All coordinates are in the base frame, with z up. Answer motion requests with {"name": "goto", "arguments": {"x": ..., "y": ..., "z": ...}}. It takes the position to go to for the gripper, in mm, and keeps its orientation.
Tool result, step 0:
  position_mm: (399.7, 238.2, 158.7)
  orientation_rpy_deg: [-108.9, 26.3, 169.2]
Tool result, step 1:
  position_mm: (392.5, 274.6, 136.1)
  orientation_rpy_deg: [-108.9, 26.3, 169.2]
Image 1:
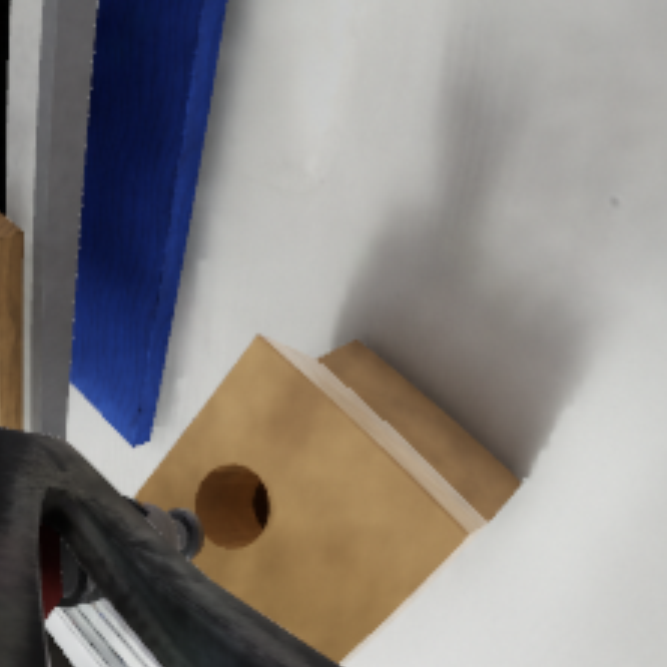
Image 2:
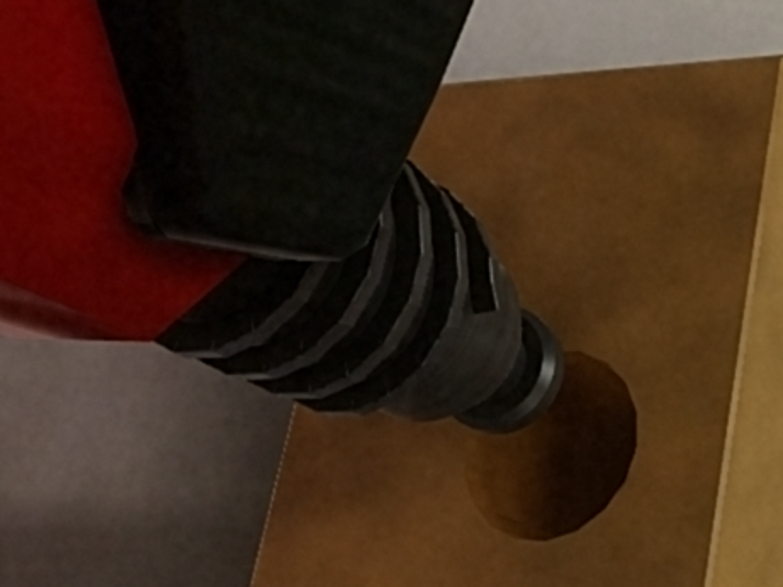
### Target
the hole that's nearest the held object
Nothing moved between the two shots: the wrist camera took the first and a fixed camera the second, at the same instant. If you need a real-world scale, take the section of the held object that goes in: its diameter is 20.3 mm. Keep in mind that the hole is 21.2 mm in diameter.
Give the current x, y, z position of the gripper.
(392.5, 274.6, 136.1)

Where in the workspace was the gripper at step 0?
(399.7, 238.2, 158.7)

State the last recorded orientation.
[-108.9, 26.3, 169.2]
